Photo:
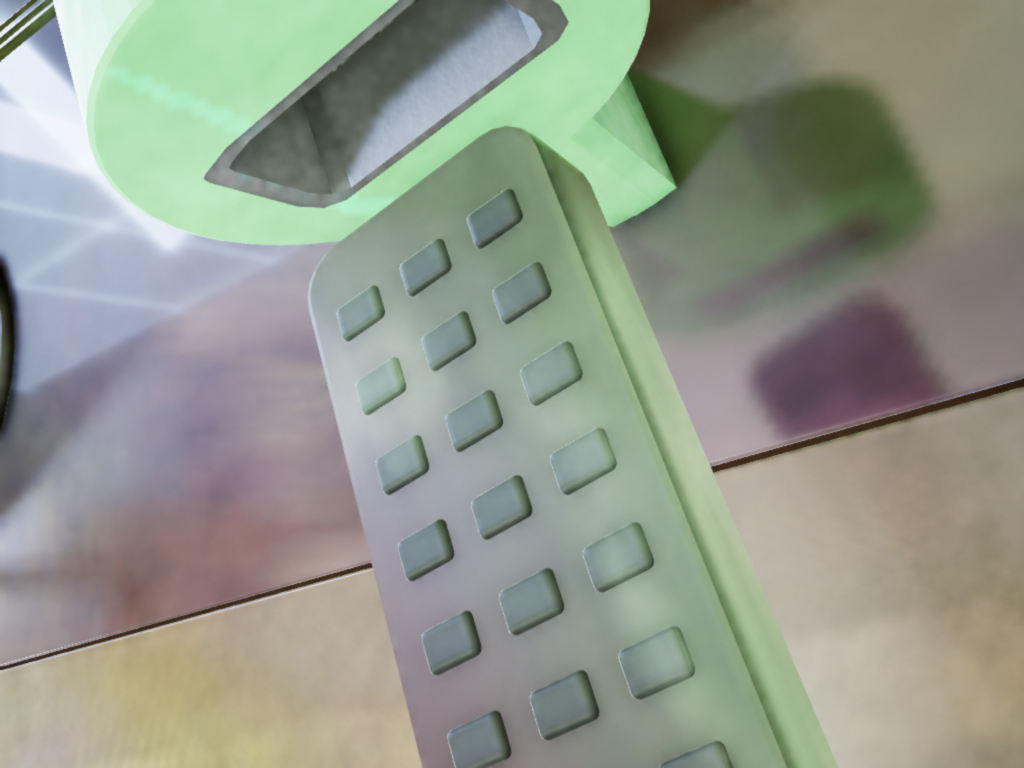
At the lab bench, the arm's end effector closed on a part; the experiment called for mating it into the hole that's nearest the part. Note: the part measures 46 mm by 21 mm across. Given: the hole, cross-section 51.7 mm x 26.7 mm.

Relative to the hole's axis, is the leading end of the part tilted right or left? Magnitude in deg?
1° right

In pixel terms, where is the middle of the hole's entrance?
(385, 100)

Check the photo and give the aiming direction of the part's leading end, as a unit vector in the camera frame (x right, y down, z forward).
[-0.29, -0.84, 0.46]

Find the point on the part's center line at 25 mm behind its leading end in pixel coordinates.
(482, 342)

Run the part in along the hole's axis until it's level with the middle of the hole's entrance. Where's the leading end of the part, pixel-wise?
(402, 109)

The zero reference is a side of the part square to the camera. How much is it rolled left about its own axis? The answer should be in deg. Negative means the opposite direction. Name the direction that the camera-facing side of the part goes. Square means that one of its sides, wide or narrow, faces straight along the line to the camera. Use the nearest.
28

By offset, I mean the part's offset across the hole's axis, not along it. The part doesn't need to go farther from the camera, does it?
No, it doesn't.

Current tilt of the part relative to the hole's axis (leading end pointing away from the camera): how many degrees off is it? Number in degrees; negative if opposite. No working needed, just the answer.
11

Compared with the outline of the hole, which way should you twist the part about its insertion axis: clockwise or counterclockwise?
Twist it counterclockwise.
